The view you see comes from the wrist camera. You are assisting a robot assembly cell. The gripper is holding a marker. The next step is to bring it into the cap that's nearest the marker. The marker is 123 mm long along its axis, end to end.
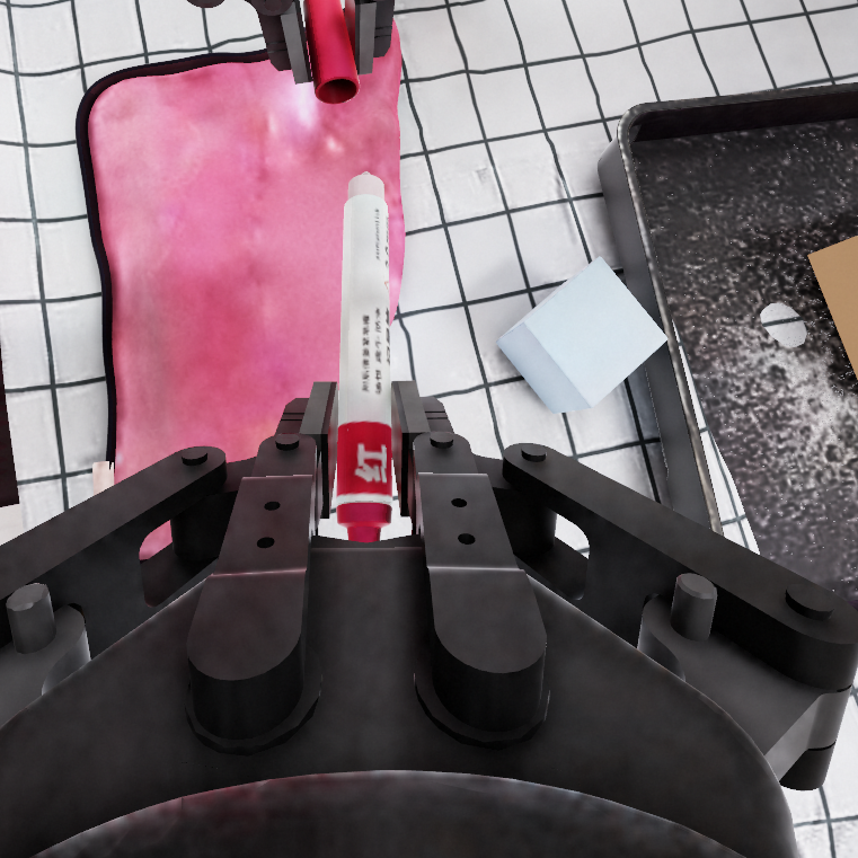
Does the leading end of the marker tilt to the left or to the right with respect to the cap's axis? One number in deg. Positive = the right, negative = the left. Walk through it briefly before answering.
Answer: Leading end at (366, 173)
50 mm back along its center line: (365, 296)
If it were straight, that would be at (391, 308)
The difference has a component of 23.1 px to the left
At about 3.05 px/mm, that's 23.1 / 3.05 = 7.6 mm
Its tail end leans asin(7.6 / 50) = 9° that way, so its leading end points to the right
Answer: 9

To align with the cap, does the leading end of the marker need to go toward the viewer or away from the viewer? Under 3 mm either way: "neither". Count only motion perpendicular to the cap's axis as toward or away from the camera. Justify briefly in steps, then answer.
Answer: Leading end at (366, 173), cap at (337, 91)
Gap along the axis ≈ 30.0 mm
Pushed straight in, it lands at (351, 97)
Its miss has a component of 8.7 px away from the viewer
Scale that way ≈ 1.65 px/mm
Offset = 8.7 / 1.65 = 5.3 mm
Answer: toward

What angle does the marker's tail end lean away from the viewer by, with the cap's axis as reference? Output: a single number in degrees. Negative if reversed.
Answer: -16

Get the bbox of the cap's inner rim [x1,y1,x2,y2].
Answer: [318, 78, 356, 103]

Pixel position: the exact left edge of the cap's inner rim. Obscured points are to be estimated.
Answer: (318, 95)

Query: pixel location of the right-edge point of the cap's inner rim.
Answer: (356, 87)

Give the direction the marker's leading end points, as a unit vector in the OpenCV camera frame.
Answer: [0.00, -0.90, 0.43]

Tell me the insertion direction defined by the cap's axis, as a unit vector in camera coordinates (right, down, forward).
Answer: [-0.18, -0.97, 0.17]

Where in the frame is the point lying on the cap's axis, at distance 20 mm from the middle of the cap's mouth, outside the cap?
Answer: (347, 142)

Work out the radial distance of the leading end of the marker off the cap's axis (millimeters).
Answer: 7.0

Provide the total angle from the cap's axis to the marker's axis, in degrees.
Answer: 19
